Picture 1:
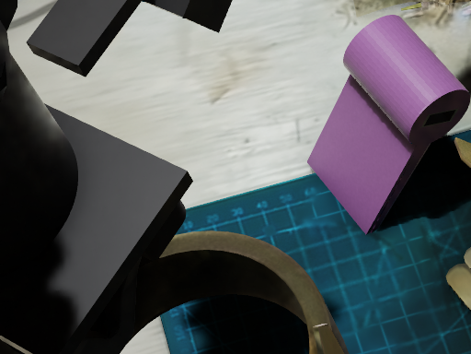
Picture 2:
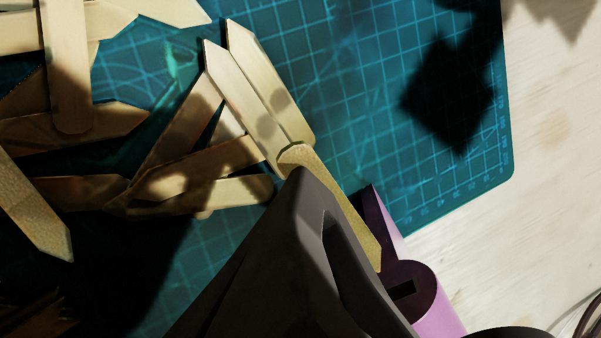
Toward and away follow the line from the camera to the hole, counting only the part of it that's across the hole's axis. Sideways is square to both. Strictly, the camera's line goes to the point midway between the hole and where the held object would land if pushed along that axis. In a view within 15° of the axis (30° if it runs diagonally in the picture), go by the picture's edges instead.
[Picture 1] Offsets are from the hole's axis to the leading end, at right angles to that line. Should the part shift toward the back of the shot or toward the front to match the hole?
Toward the front

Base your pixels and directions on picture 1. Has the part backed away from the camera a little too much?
Yes

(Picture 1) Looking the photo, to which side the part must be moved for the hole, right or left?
Right

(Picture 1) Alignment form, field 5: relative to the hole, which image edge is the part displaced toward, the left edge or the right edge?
Left edge

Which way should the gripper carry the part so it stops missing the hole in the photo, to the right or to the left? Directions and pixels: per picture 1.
It should carry it to the right.

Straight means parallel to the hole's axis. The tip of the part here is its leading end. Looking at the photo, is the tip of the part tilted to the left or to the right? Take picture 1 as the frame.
To the left.

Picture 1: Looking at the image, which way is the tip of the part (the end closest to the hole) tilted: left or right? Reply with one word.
left

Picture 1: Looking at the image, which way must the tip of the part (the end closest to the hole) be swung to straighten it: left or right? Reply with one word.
right

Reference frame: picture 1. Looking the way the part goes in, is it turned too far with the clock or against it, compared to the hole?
Against it
